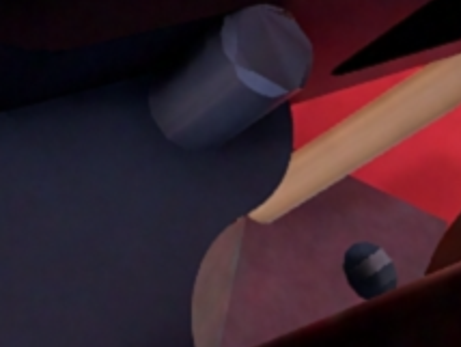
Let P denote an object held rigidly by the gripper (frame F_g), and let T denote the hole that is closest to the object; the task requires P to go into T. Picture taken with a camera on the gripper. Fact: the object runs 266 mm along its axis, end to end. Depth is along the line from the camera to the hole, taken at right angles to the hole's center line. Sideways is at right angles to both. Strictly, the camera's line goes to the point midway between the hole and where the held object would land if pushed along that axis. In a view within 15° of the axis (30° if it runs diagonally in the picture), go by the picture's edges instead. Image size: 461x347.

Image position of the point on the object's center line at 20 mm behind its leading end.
(333, 154)

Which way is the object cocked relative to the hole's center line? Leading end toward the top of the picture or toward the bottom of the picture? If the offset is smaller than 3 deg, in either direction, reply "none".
Up

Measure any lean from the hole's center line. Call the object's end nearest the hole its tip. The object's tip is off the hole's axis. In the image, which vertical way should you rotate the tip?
Down

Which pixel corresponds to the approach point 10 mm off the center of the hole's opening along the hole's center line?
(406, 246)

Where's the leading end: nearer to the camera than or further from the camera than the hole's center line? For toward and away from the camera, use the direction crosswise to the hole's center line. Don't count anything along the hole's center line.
Nearer

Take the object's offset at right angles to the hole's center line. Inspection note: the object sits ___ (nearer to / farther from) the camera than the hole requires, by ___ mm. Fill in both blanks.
Nearer to, 12.0 mm

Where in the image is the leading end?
(258, 203)

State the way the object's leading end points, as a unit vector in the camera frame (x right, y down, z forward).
[-0.57, 0.46, 0.68]

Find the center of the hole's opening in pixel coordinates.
(370, 272)

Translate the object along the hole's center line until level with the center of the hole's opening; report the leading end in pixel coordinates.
(250, 209)

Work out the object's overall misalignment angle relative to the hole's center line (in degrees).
5 deg

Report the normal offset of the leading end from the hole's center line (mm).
22.1 mm
